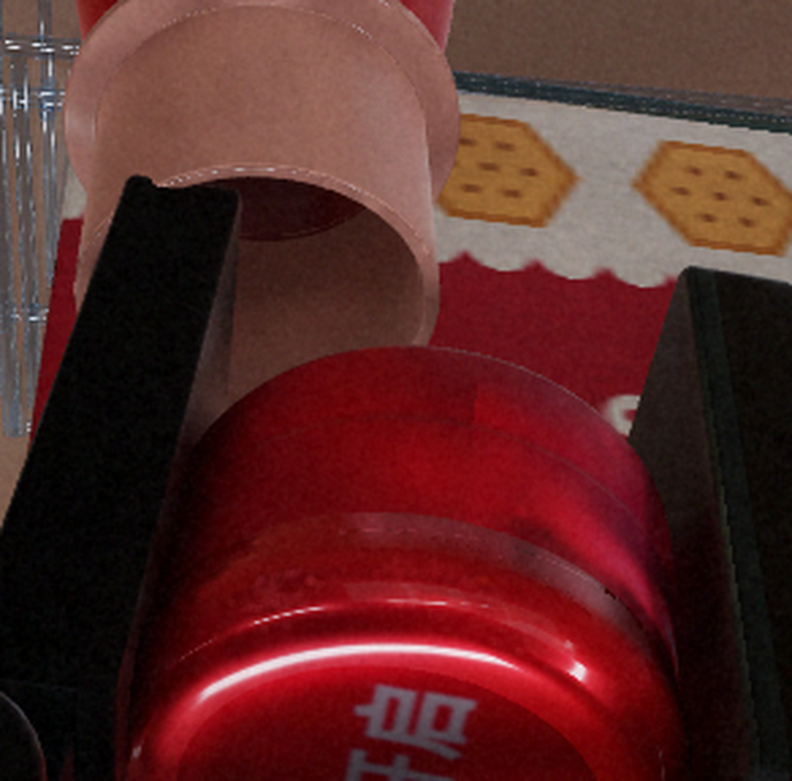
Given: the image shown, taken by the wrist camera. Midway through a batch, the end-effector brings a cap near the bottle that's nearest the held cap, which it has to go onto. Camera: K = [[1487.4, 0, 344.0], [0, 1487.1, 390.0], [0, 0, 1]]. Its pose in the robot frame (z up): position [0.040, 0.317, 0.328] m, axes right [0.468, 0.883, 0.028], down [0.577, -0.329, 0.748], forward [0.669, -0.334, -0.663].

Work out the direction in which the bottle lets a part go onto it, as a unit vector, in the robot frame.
[0.00, 0.00, -1.00]
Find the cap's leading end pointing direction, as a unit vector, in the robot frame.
[0.26, 0.02, -0.97]
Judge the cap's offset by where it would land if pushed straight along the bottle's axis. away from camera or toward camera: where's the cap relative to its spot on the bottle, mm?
away from camera, 0.8 mm
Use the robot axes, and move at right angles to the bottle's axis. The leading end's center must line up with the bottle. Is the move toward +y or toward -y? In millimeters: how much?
-y, 7.8 mm
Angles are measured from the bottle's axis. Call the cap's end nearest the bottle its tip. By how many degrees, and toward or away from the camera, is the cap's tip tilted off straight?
13 degrees, away from the camera.
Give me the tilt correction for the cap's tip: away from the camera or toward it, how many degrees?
Toward the camera, 13°
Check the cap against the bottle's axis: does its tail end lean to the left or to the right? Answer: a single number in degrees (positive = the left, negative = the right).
8
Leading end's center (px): (418, 545)
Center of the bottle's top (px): (258, 308)
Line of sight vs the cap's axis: 41°
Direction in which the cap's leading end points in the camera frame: [0.11, -0.58, 0.81]
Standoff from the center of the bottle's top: 18.5 mm
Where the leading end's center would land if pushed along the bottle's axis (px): (400, 312)
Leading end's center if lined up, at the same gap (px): (255, 541)
